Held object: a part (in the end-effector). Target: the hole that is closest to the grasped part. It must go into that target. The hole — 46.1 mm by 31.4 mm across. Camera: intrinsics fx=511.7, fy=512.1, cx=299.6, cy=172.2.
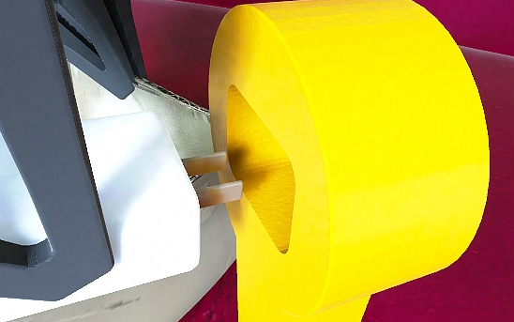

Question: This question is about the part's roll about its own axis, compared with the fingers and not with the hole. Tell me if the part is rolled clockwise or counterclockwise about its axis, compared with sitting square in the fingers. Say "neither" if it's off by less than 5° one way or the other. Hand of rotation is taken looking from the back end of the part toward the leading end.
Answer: neither
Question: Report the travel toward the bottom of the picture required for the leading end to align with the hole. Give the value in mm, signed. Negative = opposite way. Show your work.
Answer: Leading end at (233, 174), hole at (255, 166)
Gap along the axis ≈ 5.8 mm
Pushed straight in, it lands at (253, 170)
Its miss has a component of 3.6 px toward the bottom of the picture
Scale that way ≈ 3.66 px/mm
Offset = 3.6 / 3.66 = 1.0 mm
=> -1.0
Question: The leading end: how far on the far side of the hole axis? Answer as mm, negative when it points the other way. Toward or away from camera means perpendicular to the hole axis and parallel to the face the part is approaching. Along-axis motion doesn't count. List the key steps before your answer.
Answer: Leading end at (233, 174), hole at (255, 166)
Gap along the axis ≈ 5.8 mm
Pushed straight in, it lands at (253, 170)
Its miss has a component of 2.7 px to the far side
Scale that way ≈ 1.18 px/mm
Offset = 2.7 / 1.18 = 2.3 mm
=> 2.3
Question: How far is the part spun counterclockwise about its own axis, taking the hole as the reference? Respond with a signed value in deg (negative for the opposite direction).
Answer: -4
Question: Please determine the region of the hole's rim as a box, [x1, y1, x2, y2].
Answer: [226, 75, 298, 265]
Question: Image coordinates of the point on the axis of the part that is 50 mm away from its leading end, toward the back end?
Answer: (29, 216)
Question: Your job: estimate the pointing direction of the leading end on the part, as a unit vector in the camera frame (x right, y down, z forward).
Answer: [0.89, -0.19, 0.40]
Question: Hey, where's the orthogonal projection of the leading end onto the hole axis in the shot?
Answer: (235, 170)
